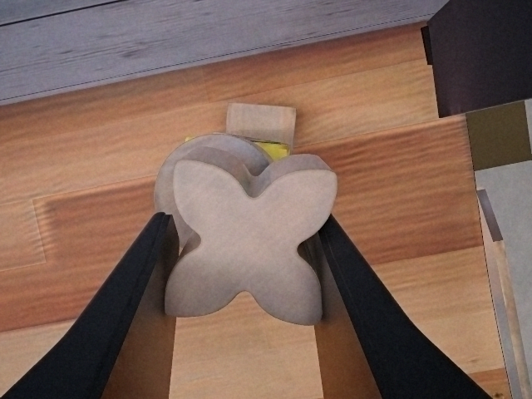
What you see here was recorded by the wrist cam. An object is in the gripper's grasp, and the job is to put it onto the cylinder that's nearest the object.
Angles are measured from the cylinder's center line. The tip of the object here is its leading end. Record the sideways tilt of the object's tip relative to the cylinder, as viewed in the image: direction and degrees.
Left, 3°

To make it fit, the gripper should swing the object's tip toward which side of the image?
Right

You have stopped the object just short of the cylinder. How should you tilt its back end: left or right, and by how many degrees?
Left, 3°

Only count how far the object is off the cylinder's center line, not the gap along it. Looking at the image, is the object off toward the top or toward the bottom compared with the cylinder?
It's off toward the bottom of the image.

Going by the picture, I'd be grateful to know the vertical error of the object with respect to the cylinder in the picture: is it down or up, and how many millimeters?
Down, 2 mm

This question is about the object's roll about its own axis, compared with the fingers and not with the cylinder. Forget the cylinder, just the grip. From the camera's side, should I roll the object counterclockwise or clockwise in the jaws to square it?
counterclockwise

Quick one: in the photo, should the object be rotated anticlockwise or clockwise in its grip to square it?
It should be rotated anticlockwise in its grip.

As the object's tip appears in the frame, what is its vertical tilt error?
Tip tilted up

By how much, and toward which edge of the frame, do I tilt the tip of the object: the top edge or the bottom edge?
5° toward the bottom edge

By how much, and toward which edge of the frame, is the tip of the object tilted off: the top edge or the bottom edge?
5° toward the top edge

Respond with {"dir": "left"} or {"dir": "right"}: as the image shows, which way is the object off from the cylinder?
{"dir": "right"}
